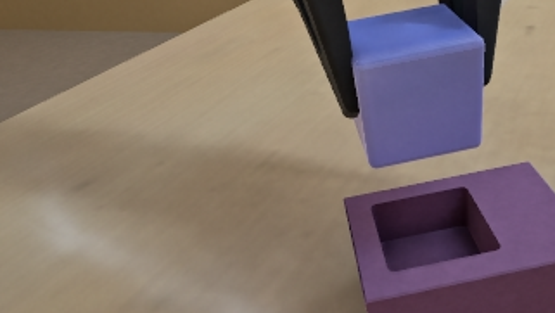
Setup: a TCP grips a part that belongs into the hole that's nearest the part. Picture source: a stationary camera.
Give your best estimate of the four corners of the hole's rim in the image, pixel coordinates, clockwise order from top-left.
(369, 205), (465, 186), (502, 249), (388, 273)
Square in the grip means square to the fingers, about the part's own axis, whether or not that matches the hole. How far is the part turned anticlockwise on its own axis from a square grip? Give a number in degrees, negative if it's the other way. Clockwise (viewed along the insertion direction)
0
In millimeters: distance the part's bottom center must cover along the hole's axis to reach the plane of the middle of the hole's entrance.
27.2 mm
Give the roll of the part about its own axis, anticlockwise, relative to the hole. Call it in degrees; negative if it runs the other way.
1
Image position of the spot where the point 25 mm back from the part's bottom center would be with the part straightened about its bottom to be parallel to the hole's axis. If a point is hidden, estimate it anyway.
(404, 33)
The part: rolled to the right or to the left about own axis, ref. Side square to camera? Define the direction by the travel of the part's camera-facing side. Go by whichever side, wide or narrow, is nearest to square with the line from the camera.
right
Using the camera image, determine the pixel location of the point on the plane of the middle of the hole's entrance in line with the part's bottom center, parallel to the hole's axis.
(419, 216)
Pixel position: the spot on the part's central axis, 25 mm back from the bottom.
(405, 33)
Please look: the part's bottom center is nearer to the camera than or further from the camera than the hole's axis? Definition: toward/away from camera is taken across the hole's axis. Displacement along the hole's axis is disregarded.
further
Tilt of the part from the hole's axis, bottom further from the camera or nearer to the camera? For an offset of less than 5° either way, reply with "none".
none
